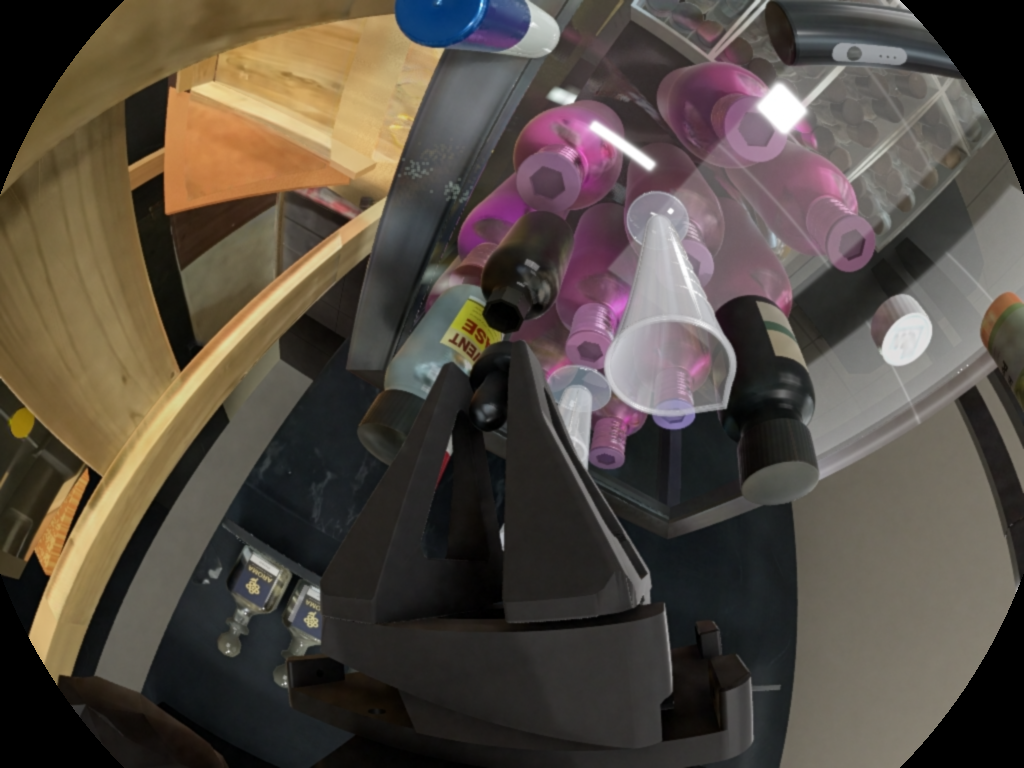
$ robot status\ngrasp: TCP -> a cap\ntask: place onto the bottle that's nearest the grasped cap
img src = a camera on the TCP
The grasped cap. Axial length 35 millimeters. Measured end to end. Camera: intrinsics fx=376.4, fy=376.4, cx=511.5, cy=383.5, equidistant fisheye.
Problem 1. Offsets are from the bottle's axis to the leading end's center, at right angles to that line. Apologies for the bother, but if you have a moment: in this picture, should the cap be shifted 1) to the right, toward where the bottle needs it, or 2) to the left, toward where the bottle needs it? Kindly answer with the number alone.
2
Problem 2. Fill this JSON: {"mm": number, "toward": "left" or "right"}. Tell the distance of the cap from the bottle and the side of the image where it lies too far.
{"mm": 10, "toward": "right"}
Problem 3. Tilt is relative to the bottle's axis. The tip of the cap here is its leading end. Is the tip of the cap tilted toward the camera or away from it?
away
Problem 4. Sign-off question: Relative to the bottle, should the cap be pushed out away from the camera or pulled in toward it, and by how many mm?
In toward the camera, 2 mm
